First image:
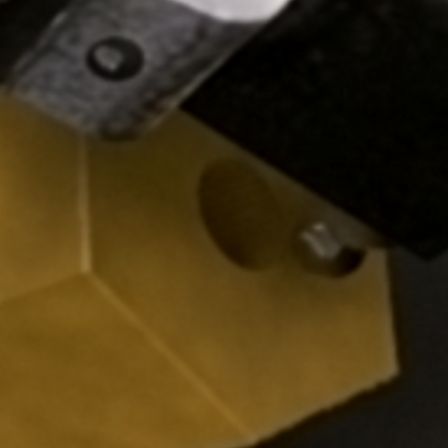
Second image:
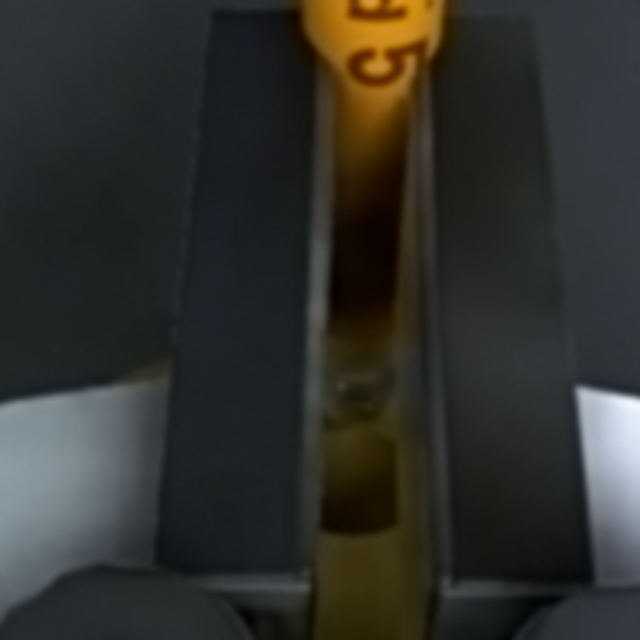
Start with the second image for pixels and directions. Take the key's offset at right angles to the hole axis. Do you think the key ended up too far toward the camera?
No
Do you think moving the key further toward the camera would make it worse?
No
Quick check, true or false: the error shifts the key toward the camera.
False
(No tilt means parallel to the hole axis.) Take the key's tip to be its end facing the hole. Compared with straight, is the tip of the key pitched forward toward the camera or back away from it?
The tip is pitched back away from the camera.
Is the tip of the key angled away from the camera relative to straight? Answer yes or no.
yes
